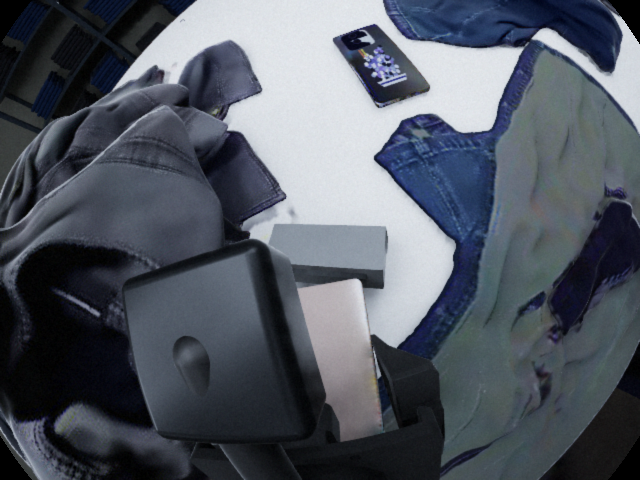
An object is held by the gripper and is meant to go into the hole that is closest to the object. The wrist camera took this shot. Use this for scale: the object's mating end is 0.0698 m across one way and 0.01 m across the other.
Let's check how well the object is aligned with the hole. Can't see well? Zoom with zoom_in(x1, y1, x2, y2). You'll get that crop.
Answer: zoom_in(250, 230, 440, 420)
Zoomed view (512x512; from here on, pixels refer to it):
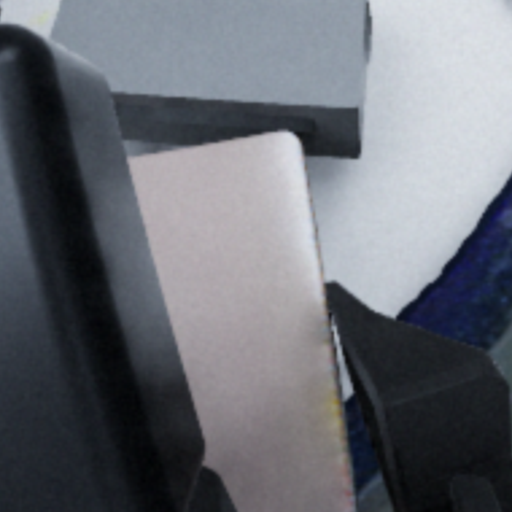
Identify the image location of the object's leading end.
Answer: [184, 152]
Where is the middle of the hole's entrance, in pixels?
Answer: [199, 117]
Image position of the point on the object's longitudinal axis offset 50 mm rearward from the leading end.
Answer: [200, 319]
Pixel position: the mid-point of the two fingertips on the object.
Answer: [196, 334]
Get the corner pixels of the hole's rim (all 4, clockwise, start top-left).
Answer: [85, 100], [314, 117], [317, 132], [98, 115]
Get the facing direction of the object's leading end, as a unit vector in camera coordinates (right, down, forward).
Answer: [-0.09, -0.83, 0.55]
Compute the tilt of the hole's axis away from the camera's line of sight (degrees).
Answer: 69.1°
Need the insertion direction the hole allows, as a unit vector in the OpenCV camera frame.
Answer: [0.18, -0.86, 0.47]
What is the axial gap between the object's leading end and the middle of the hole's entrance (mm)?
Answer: 12.5 mm
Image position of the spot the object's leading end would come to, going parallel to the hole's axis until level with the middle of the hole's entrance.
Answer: [191, 114]
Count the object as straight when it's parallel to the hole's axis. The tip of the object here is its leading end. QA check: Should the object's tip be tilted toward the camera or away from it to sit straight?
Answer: The tip should be tilted 6.0° toward the camera.
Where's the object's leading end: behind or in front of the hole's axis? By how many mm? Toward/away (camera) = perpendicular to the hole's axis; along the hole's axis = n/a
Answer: Hard to tell from this view: somewhere between 10.0 mm in front and 1.0 mm behind. I'd look again from closer, or from another side.
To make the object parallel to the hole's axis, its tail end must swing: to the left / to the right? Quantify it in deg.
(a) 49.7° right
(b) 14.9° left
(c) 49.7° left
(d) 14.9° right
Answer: b
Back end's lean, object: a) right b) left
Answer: a
